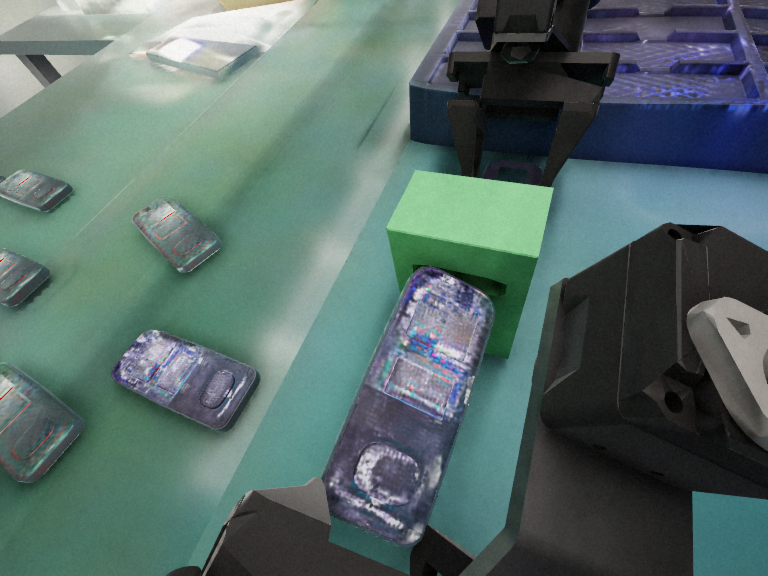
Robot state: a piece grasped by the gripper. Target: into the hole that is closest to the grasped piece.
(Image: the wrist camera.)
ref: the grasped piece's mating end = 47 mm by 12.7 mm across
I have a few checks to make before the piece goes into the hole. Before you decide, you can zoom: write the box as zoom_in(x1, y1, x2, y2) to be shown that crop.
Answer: zoom_in(220, 156, 640, 576)
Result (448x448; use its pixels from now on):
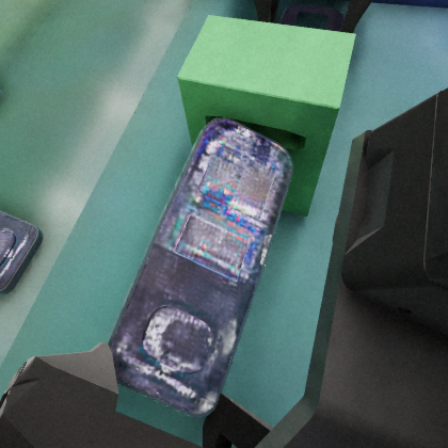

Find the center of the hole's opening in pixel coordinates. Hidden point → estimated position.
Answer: (253, 132)

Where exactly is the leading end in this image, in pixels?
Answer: (252, 134)

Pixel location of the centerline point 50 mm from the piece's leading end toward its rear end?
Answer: (215, 231)

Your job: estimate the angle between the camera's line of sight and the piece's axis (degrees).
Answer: 63°

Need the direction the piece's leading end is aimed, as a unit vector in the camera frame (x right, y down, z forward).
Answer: [0.39, -0.84, 0.37]

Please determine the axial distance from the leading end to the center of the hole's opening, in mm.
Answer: 1.6 mm

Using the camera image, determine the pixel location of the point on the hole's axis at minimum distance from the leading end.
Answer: (252, 134)

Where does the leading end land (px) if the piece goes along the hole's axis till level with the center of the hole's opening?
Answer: (253, 131)

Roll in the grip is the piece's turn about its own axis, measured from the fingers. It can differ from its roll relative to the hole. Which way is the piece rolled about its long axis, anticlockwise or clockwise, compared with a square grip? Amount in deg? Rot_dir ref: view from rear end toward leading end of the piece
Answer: 0°

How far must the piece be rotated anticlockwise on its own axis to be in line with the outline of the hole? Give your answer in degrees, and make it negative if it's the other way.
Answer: 26

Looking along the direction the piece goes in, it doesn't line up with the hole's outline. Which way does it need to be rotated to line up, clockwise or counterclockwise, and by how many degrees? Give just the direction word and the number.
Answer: counterclockwise 26

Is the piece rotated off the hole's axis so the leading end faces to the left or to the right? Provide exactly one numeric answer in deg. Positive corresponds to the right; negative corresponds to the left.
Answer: 2

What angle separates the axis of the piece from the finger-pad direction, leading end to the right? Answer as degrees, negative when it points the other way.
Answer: 1

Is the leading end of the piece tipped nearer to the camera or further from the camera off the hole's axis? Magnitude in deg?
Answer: nearer, 7°

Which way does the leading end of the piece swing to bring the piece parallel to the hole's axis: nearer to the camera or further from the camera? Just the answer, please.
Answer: further

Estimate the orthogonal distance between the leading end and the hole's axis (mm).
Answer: 0.5 mm
